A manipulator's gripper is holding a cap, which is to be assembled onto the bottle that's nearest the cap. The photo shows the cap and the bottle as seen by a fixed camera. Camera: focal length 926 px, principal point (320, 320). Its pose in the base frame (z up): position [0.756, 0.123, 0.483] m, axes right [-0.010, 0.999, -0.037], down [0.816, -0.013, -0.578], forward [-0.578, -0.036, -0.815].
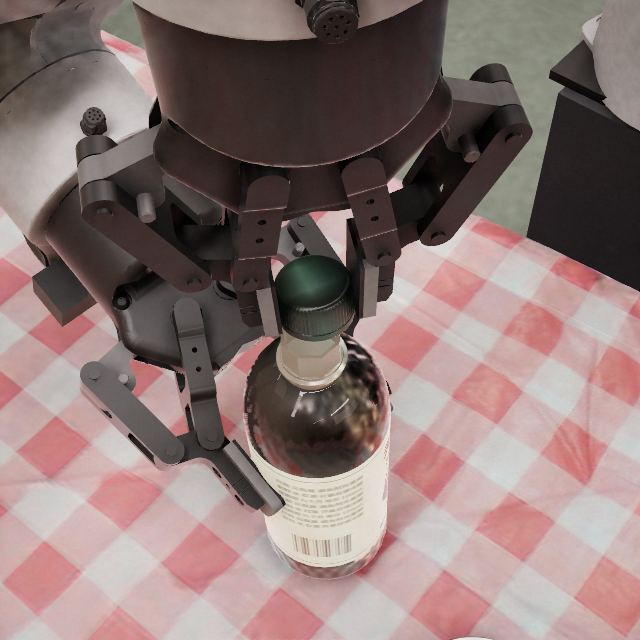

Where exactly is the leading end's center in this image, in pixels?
(316, 311)

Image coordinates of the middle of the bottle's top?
(310, 333)

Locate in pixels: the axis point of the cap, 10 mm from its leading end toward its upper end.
(314, 294)

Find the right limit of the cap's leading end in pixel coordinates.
(354, 308)

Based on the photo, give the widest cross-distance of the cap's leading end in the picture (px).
77

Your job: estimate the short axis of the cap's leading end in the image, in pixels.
59

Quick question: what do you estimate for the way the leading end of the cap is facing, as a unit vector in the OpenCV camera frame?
[0.07, 0.64, 0.77]

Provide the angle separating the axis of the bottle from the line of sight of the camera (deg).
34.6

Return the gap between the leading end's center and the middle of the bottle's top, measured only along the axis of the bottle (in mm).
8.0

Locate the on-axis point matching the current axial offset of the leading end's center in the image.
(309, 321)

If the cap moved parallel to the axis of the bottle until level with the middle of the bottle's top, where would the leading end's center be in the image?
(317, 323)

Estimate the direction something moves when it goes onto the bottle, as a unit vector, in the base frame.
[0.00, 0.00, -1.00]

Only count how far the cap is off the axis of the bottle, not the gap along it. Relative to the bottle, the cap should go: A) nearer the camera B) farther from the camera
A

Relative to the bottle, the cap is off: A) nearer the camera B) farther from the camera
B

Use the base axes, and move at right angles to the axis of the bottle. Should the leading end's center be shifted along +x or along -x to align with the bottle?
+x

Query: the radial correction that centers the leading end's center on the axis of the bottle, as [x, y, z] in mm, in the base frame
[4.7, -2.6, 0.0]

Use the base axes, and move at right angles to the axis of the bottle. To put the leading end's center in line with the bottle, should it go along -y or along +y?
-y

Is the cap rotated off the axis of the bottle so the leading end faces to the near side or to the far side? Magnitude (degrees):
4.5° to the near side

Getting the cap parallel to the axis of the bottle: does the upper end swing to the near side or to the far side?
near side

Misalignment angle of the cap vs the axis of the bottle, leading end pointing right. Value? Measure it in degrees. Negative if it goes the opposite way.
+1.7

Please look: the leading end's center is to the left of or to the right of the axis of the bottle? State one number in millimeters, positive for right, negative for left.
+3.0
